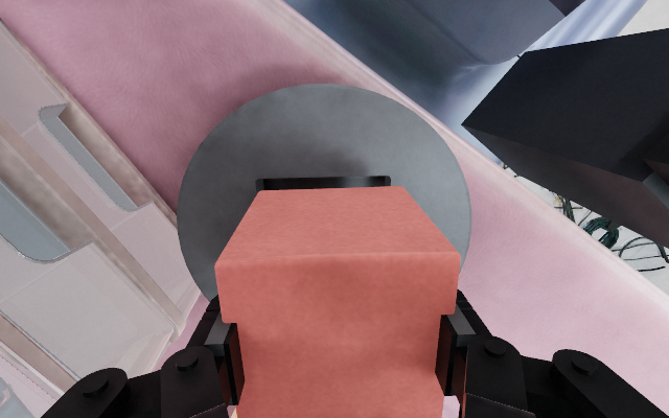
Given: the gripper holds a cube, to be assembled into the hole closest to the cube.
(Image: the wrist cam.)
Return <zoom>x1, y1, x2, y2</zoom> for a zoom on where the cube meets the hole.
<zoom>100, 70, 440, 410</zoom>
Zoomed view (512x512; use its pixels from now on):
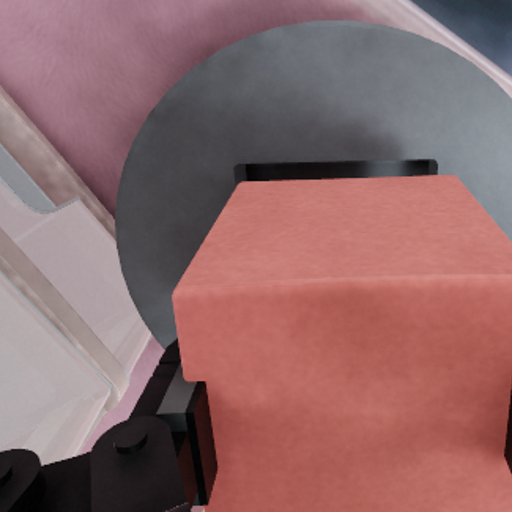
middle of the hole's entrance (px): (338, 256)
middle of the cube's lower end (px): (350, 277)
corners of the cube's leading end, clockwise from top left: (236, 180), (457, 173), (448, 360), (256, 368)
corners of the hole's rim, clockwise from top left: (232, 163), (438, 159), (431, 336), (251, 340)
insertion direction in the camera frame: [-0.01, -0.35, 0.94]
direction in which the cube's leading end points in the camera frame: [-0.04, -0.34, 0.94]
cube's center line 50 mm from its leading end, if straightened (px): (350, 376)
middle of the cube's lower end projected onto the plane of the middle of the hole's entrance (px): (350, 244)

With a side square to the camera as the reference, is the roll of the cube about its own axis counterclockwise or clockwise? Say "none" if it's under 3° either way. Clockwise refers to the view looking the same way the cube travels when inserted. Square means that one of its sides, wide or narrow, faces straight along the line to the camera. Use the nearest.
none

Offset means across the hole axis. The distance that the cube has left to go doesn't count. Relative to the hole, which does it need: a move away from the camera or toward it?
away

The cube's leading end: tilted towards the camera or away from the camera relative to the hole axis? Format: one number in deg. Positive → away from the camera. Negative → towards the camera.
1

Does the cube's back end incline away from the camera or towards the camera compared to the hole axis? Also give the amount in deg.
towards, 1°
